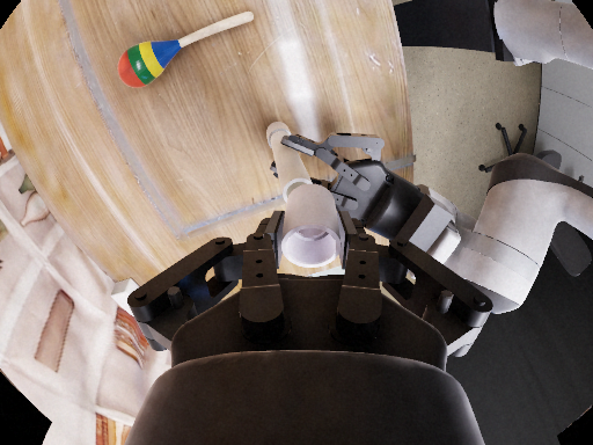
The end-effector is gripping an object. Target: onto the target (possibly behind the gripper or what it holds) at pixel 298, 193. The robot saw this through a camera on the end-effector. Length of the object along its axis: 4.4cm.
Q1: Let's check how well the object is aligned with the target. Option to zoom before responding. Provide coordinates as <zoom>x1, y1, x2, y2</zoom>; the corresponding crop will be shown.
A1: <zoom>250, 120, 390, 260</zoom>
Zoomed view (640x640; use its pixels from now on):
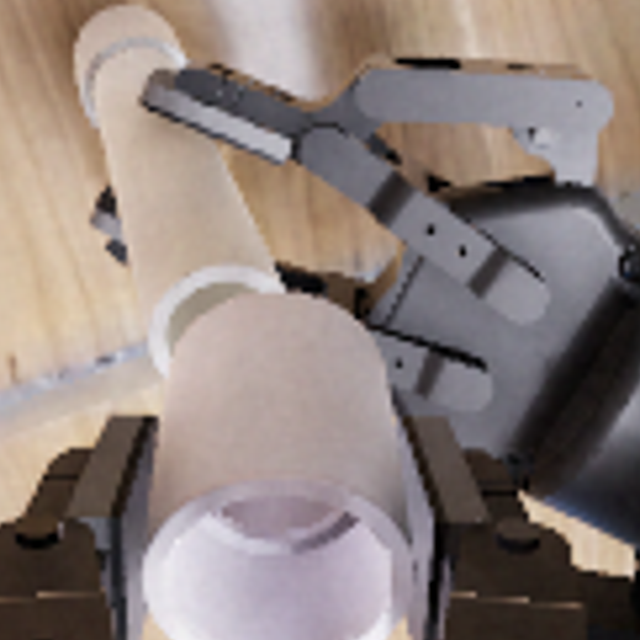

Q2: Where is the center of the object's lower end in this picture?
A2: (276, 386)

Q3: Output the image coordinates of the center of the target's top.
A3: (222, 334)

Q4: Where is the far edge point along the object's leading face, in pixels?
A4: (304, 471)

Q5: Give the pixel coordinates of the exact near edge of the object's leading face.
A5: (245, 292)

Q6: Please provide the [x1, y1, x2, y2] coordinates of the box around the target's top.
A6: [148, 266, 295, 398]

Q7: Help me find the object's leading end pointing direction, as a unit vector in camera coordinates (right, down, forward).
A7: [0.04, -0.61, 0.79]

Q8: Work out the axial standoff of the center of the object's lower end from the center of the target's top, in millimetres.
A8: 29.3 mm

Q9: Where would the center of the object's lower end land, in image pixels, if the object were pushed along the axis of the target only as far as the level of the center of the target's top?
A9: (242, 297)

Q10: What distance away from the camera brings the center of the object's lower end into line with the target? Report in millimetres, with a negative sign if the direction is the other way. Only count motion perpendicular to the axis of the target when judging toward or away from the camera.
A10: +5.8

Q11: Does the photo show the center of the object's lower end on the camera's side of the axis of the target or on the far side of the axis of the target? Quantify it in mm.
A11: Camera's side, 5.8 mm

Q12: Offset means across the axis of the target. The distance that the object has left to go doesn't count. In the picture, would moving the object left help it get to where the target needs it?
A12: Yes

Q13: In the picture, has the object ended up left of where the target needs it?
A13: No

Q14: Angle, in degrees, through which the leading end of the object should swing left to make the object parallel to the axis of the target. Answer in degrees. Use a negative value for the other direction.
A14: +11.2

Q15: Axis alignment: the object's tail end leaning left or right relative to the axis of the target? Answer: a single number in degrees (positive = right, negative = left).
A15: -11.2

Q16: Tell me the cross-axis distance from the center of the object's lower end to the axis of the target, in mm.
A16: 7.9 mm
